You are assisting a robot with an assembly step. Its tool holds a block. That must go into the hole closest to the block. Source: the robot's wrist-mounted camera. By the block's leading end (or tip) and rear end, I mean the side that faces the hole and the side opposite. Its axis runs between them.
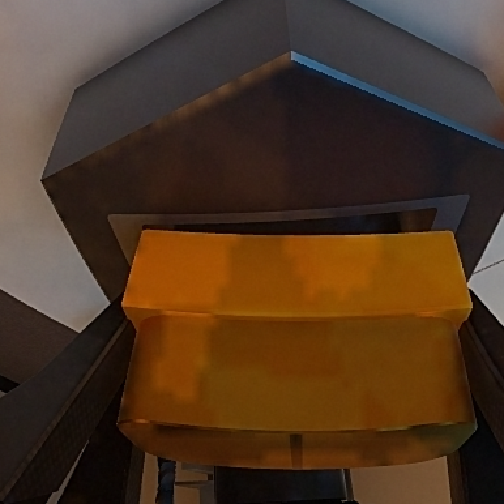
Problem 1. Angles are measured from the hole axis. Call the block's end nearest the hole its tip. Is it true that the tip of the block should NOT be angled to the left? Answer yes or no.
no
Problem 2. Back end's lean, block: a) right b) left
b
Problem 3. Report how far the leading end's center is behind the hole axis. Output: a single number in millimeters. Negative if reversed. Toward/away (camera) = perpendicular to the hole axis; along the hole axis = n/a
-3.9
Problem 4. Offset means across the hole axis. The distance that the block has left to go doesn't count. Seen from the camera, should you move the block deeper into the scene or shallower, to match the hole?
Deeper
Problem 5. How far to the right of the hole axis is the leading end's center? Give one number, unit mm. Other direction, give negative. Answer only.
0.8
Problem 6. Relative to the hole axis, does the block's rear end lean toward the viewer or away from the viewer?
toward
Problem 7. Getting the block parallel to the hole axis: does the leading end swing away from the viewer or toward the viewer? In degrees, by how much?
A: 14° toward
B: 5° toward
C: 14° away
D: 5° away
B
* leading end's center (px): [297, 278]
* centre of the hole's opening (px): [292, 259]
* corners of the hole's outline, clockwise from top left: [140, 224], [438, 206], [412, 278], [169, 294]
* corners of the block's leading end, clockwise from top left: [141, 227], [454, 229], [427, 308], [169, 307]
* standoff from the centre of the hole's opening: 7.3 mm
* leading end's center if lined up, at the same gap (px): [294, 286]
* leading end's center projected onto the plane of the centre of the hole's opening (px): [294, 250]
